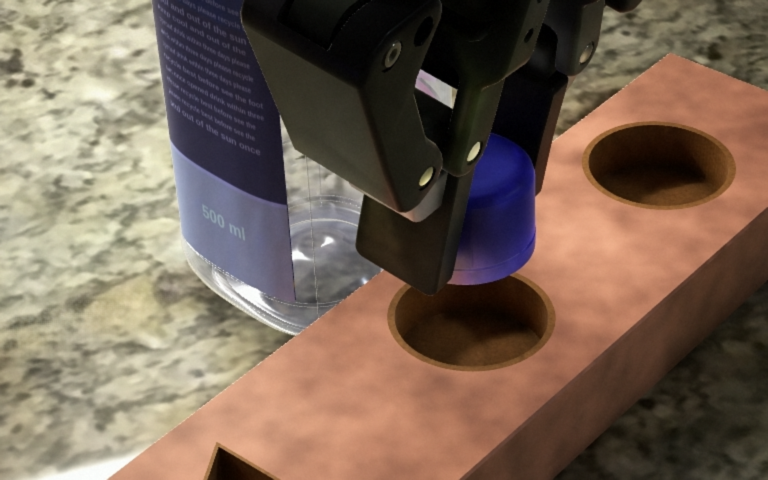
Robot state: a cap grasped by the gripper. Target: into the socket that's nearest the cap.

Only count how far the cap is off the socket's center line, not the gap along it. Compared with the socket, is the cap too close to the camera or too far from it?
Too close
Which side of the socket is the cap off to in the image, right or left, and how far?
Left, 1 mm
